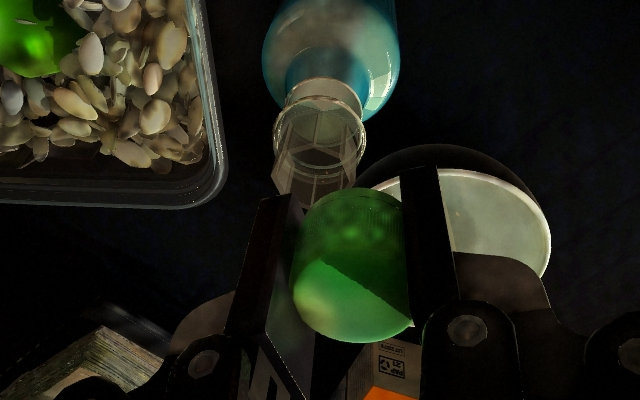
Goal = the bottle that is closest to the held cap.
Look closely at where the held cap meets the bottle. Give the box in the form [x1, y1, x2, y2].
[180, 30, 480, 330]
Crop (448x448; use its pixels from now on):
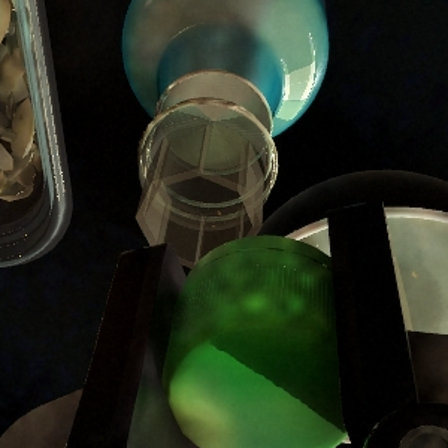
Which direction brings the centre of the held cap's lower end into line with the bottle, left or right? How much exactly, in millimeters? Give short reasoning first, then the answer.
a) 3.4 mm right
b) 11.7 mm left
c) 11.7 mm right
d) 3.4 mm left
Leading end at [267, 309], bottle at [198, 221]
Gap along the axis ≈ 20.7 mm
Pushed straight on, it lands at [270, 223]
Its miss has a component of 71.7 px right
Scale that way ≈ 6.11 px/mm
Offset = 71.7 / 6.11 = 11.7 mm
Answer: b
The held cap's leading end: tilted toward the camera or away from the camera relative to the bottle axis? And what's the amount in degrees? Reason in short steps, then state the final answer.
If it were straight, the held cap would be seen about 42° from end-on
It's seen about 38° from end-on
Its rear end leans 42 - 38 = 4° toward the camera, so its leading end points away from the camera
Answer: 4° away
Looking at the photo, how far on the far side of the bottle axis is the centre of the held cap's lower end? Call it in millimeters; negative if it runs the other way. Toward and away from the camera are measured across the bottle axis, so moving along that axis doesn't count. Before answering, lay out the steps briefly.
Leading end at [267, 309], bottle at [198, 221]
Gap along the axis ≈ 20.7 mm
Pushed straight on, it lands at [270, 223]
Its miss has a component of 5.0 px toward the camera
Scale that way ≈ 4.94 px/mm
Offset = 5.0 / 4.94 = 1.0 mm
Answer: -1.0
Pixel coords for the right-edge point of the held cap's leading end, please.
[356, 318]
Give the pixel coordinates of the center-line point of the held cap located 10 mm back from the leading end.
[264, 355]
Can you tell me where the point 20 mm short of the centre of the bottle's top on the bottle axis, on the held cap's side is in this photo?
[185, 303]
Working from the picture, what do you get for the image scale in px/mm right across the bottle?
6.1
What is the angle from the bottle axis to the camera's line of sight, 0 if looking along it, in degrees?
36
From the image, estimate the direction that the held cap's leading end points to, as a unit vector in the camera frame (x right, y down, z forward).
[0.10, -0.55, 0.83]
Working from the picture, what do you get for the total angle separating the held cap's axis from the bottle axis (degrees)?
5
